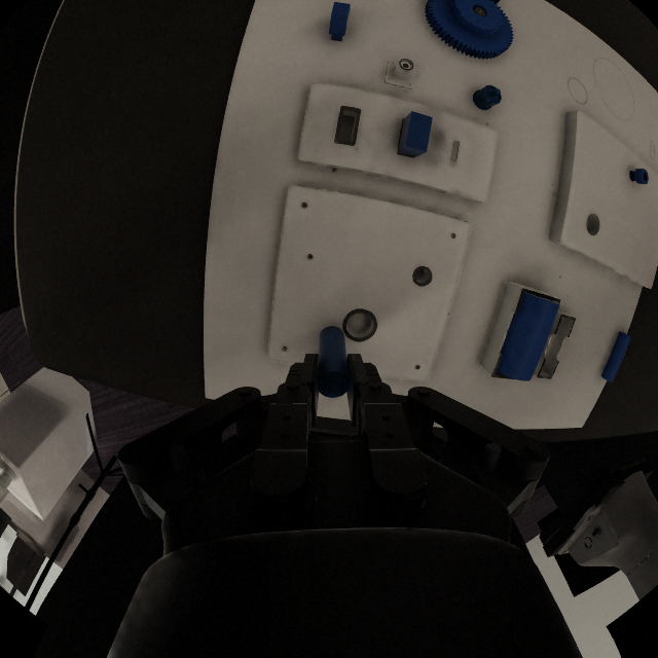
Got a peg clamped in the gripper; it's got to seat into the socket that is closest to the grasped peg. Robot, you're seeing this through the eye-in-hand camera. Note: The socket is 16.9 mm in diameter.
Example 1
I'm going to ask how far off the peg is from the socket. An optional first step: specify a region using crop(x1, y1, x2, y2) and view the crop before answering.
crop(270, 290, 420, 440)
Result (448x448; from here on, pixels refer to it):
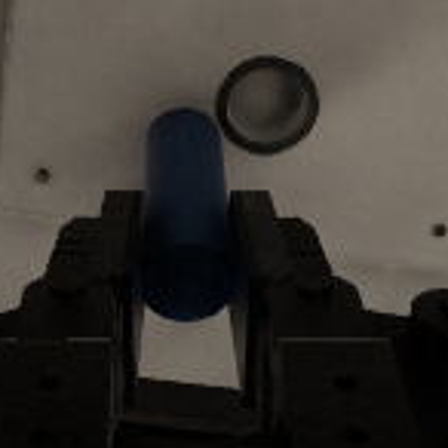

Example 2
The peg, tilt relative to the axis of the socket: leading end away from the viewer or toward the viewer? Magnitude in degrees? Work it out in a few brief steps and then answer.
Leading end at (183, 140)
30 mm back along its center line: (185, 219)
If it were straight, that would be at (186, 207)
The difference has a component of 12.0 px away from the viewer
At about 4.9 px/mm, that's 12.0 / 4.9 = 2.4 mm
Its back end leans asin(2.4 / 30) = 5° that way, so its leading end points toward the viewer
Answer: 5 degrees toward

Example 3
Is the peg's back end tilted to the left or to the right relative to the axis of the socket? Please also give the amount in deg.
1 degree left

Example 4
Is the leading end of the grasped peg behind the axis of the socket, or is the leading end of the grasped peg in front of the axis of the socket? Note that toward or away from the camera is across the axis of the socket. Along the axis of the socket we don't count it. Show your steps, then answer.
Leading end at (183, 140), socket at (267, 107)
Gap along the axis ≈ 1.3 mm
Pushed straight in, it lands at (183, 138)
Its miss has a component of 17.5 px away from the viewer
Scale that way ≈ 4.4 px/mm
Offset = 17.5 / 4.4 = 4.0 mm
Answer: Behind
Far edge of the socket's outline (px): (273, 144)
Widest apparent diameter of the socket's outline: 82 px
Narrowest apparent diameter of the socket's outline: 75 px
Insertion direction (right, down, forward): [-0.01, -0.37, 0.93]
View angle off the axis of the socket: 22 degrees
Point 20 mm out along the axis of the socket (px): (278, 145)
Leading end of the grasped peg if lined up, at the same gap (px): (268, 109)
